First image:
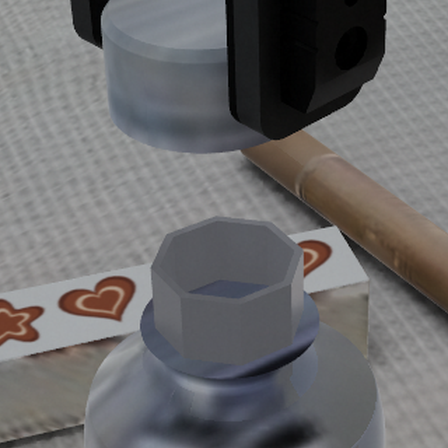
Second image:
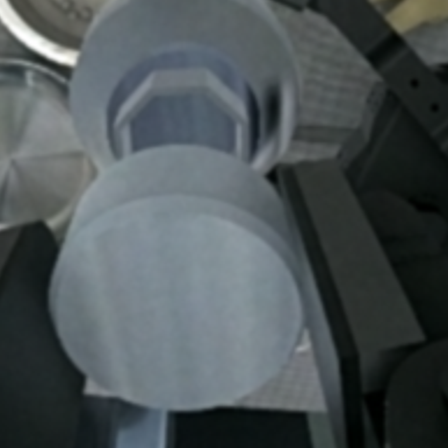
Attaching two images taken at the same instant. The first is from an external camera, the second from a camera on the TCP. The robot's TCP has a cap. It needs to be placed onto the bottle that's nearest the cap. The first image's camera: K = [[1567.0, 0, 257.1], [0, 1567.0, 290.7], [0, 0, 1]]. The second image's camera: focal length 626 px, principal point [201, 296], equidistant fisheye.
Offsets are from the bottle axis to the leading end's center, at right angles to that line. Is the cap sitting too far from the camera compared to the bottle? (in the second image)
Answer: Yes
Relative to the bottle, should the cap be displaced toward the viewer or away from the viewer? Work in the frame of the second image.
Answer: Toward the viewer
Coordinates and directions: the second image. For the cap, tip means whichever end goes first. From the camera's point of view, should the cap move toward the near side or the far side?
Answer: Toward the near side.
